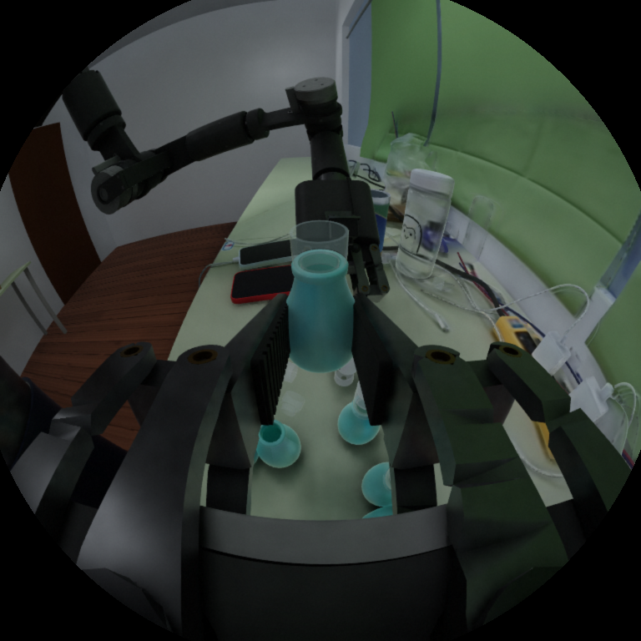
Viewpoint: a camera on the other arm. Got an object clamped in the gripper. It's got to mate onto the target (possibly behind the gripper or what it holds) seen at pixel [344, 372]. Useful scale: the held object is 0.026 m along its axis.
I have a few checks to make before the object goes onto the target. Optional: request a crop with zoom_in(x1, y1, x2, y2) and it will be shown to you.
zoom_in(290, 310, 390, 410)
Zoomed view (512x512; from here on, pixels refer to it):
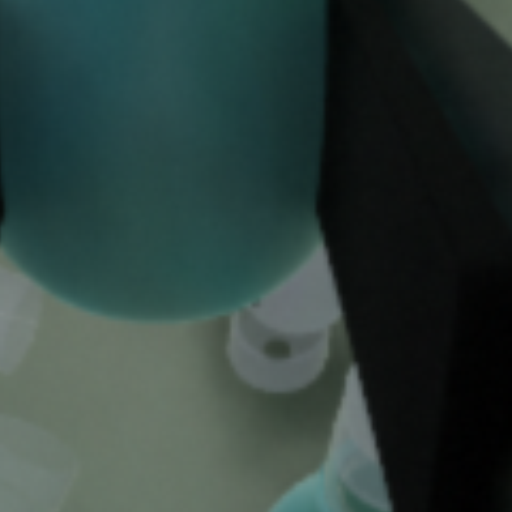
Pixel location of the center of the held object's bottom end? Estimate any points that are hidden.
[297, 292]
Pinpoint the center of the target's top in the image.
[281, 321]
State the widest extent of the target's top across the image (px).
98 px
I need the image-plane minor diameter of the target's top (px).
81 px
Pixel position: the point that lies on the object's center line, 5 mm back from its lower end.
[297, 276]
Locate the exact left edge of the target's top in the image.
[232, 314]
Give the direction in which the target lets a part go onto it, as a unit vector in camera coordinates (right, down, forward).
[0.00, 0.71, 0.70]
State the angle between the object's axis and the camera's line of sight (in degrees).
35.6 degrees
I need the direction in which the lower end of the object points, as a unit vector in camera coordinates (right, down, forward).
[0.07, 0.73, 0.68]
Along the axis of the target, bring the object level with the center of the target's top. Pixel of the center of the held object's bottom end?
[292, 322]
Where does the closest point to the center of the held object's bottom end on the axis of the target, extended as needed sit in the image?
[286, 290]
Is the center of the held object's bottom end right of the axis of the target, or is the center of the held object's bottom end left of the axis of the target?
Right
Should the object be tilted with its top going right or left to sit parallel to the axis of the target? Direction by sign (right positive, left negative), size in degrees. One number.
4.0
